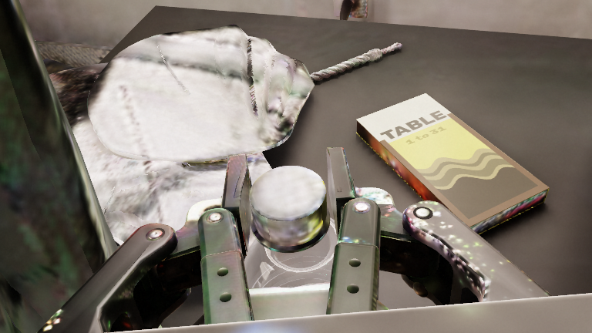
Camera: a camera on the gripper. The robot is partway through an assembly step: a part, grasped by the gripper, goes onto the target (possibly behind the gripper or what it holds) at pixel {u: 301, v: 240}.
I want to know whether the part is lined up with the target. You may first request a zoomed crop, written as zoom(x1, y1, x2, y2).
zoom(190, 153, 370, 333)
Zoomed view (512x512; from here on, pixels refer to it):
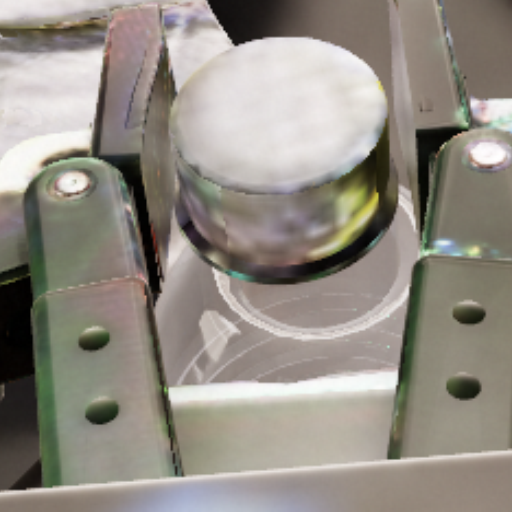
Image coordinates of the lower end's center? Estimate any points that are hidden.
[286, 196]
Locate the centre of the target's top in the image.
[317, 249]
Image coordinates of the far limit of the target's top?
[307, 162]
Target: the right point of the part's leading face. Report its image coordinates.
[399, 184]
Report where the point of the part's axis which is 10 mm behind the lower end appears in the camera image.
[281, 148]
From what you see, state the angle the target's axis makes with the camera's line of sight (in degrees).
39
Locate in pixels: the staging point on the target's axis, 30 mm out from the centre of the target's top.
[304, 114]
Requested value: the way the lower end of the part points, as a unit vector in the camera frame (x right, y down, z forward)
[0.07, 0.73, 0.68]
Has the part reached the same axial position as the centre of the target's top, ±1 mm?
no
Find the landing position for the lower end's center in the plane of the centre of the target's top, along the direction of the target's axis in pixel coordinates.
[296, 282]
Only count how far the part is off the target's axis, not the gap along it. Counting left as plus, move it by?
-4 mm
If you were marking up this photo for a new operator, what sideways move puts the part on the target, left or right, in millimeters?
Right, 4 mm
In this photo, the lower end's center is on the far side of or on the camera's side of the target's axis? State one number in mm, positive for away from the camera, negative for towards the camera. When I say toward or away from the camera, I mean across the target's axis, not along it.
-6
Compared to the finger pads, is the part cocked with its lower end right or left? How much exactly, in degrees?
0°
